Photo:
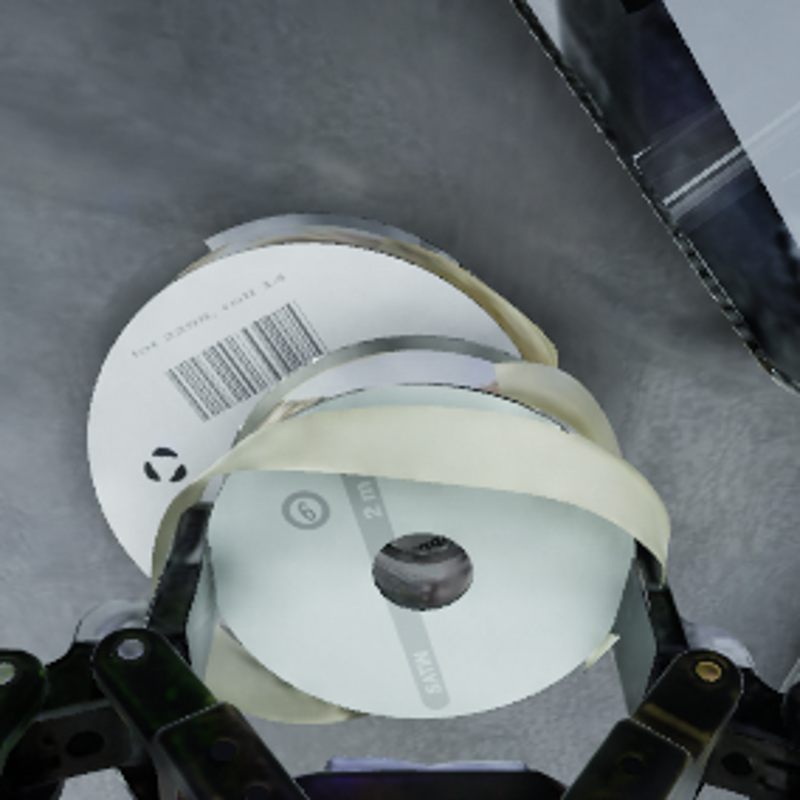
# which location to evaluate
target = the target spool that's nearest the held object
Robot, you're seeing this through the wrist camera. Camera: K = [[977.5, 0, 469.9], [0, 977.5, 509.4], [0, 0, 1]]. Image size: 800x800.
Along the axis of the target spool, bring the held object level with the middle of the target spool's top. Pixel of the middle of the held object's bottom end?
(419, 487)

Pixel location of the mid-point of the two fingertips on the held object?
(422, 520)

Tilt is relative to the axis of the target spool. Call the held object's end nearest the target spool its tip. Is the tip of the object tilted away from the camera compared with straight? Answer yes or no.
no

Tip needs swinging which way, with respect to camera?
Away from the camera.

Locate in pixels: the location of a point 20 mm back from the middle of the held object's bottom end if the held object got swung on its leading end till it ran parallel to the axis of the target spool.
(428, 567)

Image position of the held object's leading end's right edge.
(617, 514)

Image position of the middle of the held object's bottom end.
(422, 513)

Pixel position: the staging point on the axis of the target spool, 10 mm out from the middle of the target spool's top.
(324, 495)

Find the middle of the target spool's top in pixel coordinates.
(325, 472)

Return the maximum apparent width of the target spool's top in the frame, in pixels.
463

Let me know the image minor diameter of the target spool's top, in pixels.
404

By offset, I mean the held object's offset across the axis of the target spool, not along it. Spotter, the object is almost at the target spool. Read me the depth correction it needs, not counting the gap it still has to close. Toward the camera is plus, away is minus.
+4.6 mm

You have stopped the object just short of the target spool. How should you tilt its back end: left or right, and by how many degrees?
Right, 3°

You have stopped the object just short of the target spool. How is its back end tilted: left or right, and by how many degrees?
Left, 3°

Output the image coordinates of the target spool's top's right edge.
(553, 466)

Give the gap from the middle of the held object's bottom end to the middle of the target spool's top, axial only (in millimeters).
10.8

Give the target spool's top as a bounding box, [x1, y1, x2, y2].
[88, 243, 548, 648]
